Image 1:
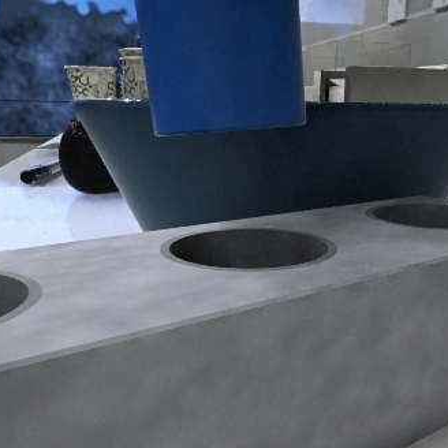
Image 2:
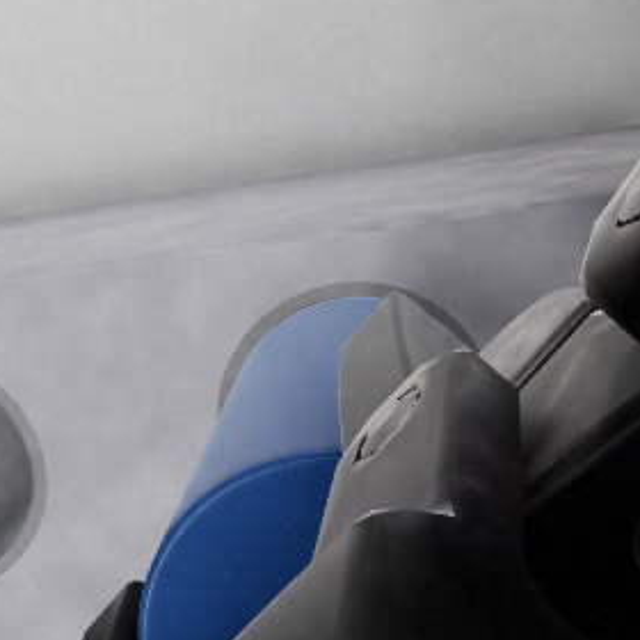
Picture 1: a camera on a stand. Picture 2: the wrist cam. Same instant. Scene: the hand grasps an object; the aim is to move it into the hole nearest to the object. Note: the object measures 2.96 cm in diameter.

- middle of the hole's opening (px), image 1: [249, 246]
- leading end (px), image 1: [231, 130]
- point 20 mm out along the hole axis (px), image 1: [248, 142]
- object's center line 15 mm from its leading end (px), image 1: [222, 45]
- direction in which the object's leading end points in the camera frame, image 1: [0.08, 0.93, 0.35]
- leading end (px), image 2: [359, 425]
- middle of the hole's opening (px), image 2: [356, 416]
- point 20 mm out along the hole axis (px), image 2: [360, 475]
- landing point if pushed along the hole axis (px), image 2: [354, 365]
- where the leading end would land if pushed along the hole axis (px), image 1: [233, 239]
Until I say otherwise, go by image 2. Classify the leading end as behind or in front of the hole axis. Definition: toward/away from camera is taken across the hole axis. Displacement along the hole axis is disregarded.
in front
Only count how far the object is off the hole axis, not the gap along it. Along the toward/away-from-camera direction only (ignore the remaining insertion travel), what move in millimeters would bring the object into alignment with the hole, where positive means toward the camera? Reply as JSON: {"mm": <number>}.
{"mm": -6.9}
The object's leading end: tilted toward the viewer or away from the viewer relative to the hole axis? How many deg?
5° away
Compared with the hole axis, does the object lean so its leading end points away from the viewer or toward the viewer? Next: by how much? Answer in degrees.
5° away
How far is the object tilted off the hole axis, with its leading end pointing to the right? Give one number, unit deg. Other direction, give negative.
3
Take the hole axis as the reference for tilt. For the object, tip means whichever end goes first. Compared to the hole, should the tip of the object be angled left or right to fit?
Left.
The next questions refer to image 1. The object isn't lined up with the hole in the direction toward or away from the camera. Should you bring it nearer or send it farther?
Nearer
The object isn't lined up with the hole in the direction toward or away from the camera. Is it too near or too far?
Too far
